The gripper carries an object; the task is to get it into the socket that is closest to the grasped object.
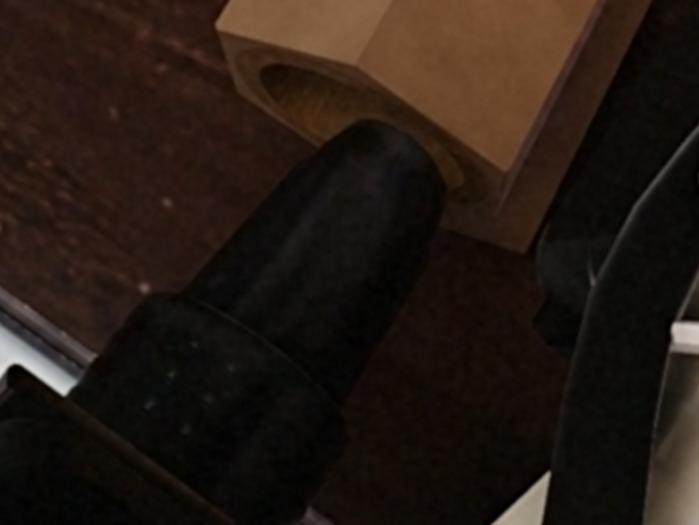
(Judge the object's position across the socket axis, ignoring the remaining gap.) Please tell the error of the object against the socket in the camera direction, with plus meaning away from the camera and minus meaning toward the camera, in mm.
-15 mm
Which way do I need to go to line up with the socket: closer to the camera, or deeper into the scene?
Deeper into the scene.
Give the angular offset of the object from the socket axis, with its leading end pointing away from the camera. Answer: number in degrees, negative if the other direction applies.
7
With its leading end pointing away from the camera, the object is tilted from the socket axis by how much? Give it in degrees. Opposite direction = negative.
7
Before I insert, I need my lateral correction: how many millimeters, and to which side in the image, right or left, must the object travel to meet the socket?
7 mm, left
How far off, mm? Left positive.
-7 mm
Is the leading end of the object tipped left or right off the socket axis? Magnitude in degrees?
right, 7 degrees
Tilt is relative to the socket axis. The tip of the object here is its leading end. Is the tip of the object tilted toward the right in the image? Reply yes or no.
yes
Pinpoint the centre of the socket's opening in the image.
(360, 129)
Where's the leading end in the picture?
(404, 156)
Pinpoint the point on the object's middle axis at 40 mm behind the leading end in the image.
(229, 397)
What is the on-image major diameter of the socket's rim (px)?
231 px
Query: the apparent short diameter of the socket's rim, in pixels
62 px
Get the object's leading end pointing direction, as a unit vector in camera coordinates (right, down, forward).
[0.53, -0.74, 0.42]
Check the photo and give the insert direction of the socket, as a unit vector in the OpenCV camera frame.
[0.46, -0.84, 0.30]
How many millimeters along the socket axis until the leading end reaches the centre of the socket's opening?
5 mm
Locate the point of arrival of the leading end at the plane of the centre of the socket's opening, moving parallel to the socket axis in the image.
(419, 129)
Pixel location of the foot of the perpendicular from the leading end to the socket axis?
(346, 154)
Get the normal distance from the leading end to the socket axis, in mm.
16 mm
